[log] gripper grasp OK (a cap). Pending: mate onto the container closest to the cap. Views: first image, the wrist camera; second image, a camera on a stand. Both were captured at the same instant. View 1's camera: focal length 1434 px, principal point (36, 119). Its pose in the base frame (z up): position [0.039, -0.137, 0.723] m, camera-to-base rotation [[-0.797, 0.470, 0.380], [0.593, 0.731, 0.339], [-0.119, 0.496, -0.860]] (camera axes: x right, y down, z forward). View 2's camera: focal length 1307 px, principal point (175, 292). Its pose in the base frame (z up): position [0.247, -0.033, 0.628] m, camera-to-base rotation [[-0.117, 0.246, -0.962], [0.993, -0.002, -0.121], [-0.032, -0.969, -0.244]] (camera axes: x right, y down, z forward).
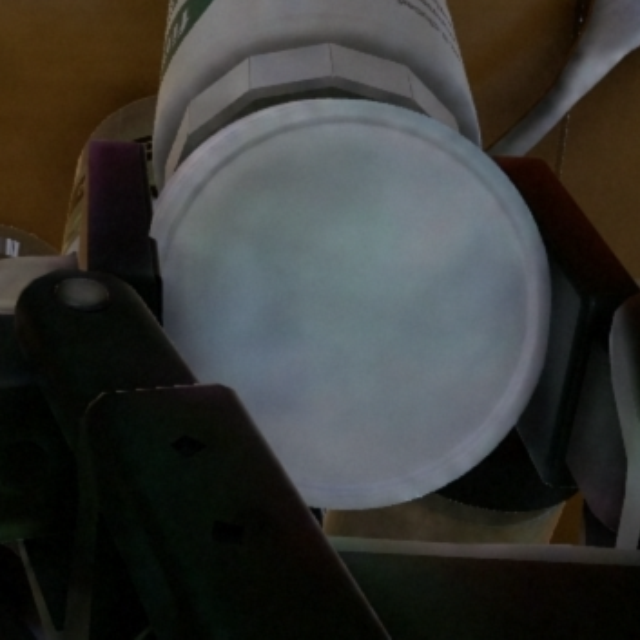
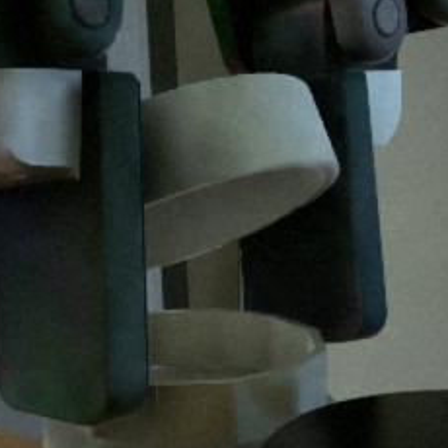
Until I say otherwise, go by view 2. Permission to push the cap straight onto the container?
Not yet. Swing the cap's rear end 18° right and 24° toward the camera, pivoting on its leading end. Then slide it straight on.
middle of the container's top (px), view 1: (318, 209)
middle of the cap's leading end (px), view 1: (326, 289)
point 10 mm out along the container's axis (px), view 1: (322, 258)
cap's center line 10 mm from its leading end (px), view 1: (343, 302)
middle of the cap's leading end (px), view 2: (188, 227)
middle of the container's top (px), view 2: (190, 342)
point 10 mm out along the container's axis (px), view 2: (188, 269)
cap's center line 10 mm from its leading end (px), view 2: (163, 157)
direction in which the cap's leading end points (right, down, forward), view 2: [0.33, 0.93, -0.17]
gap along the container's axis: 0.0155 m
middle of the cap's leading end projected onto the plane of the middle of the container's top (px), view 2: (192, 342)
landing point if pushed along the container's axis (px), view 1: (319, 211)

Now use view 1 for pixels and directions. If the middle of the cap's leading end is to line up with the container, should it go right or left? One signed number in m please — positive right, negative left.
-0.0001
